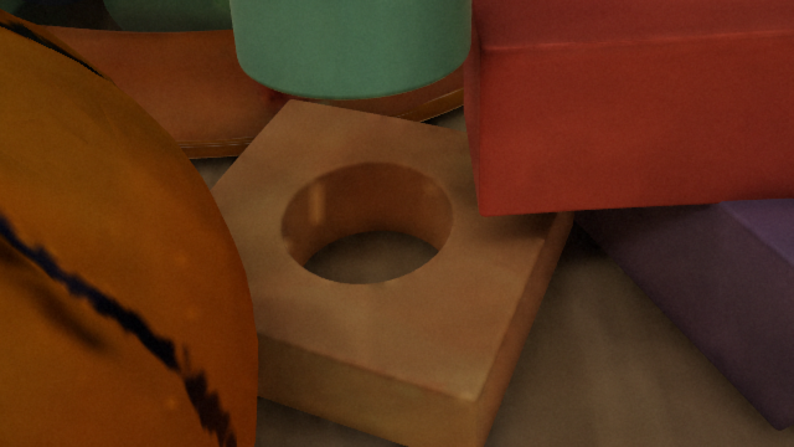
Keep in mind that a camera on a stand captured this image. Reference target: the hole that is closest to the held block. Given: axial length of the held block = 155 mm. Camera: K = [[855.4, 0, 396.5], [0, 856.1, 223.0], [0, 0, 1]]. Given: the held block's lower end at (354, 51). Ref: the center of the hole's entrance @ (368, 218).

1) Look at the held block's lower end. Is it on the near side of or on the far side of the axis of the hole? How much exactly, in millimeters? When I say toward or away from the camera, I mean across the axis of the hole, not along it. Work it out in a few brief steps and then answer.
Leading end at (354, 51), hole at (368, 218)
Gap along the axis ≈ 52.0 mm
Pushed straight in, it lands at (376, 280)
Its miss has a component of 61.6 px to the near side
Scale that way ≈ 3.26 px/mm
Offset = 61.6 / 3.26 = 18.9 mm
Answer: near side, 18.9 mm
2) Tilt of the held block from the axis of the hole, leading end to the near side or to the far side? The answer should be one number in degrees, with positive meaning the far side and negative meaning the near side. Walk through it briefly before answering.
If it were straight, the held block would be seen about 60° from end-on
It's seen about 67° from end-on
Its back end leans 67 - 60 = 7° to the far side, so its leading end points to the near side
Answer: -7
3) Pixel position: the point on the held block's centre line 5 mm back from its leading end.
(352, 21)
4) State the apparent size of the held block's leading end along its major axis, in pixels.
232 px
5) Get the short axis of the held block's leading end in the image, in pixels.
93 px
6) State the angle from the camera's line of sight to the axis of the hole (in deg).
49°
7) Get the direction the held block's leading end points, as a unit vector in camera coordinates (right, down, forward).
[0.03, 0.82, 0.56]
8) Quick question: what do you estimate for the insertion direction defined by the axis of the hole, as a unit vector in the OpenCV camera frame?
[0.05, 0.75, 0.66]
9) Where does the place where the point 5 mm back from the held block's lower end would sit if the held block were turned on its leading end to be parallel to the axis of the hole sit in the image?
(351, 22)
